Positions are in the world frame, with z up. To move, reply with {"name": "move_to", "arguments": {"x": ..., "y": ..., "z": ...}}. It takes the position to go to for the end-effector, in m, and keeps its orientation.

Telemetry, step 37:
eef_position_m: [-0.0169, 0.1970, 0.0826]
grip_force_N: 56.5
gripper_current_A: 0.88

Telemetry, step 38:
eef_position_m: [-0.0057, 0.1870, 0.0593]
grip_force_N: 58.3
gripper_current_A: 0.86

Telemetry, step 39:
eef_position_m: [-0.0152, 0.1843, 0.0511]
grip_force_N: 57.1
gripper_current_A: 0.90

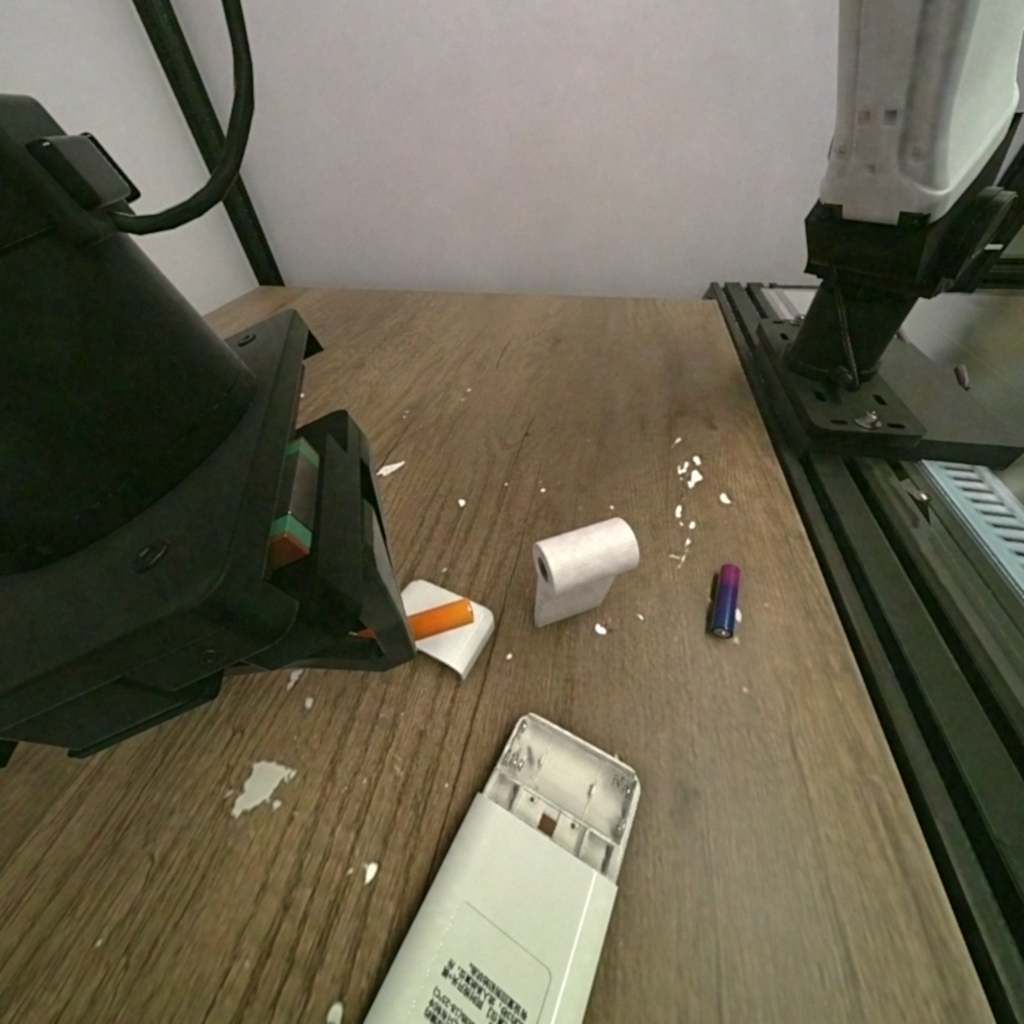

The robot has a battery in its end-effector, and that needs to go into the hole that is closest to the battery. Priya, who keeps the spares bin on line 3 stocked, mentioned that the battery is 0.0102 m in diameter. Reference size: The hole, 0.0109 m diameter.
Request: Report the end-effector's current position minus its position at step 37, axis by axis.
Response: [0.0017, -0.0127, -0.0315]
